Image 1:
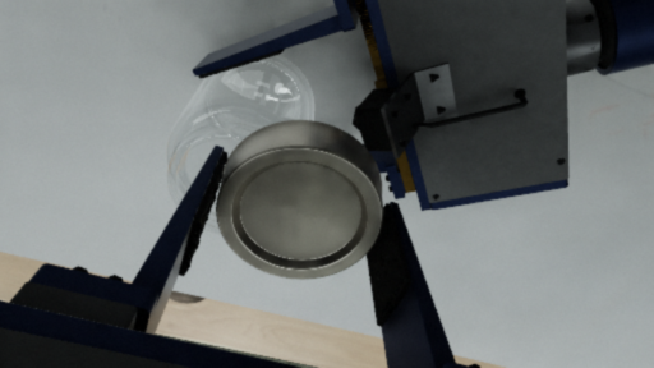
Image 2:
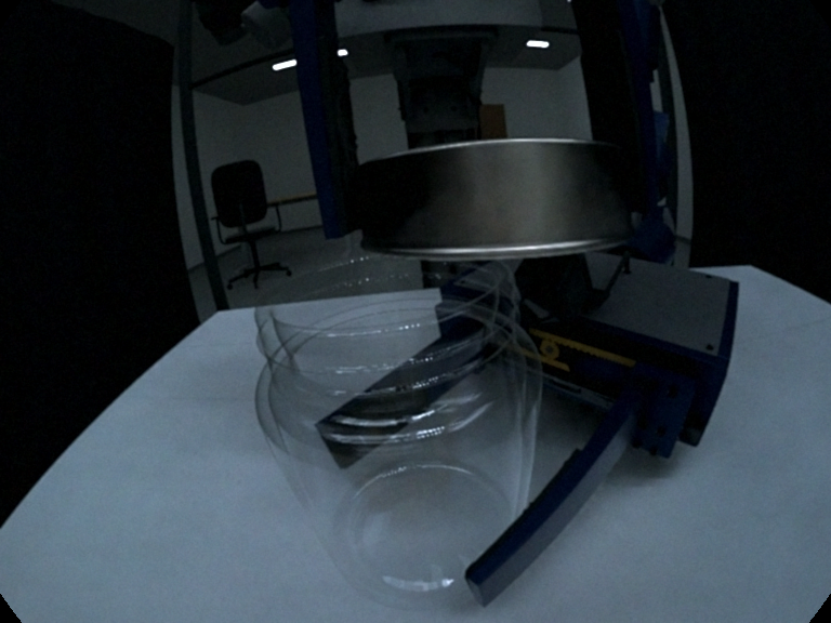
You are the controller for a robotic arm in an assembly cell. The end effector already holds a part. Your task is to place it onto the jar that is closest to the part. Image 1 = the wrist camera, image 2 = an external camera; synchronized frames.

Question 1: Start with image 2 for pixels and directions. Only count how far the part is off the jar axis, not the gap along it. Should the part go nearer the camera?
Yes
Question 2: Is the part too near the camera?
No
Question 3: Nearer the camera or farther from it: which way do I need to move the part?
Nearer the camera.
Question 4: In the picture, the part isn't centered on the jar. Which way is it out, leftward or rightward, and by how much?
Rightward, 29.8 mm
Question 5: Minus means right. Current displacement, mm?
-29.8 mm
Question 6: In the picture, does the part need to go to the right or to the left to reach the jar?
It needs to go to the left.
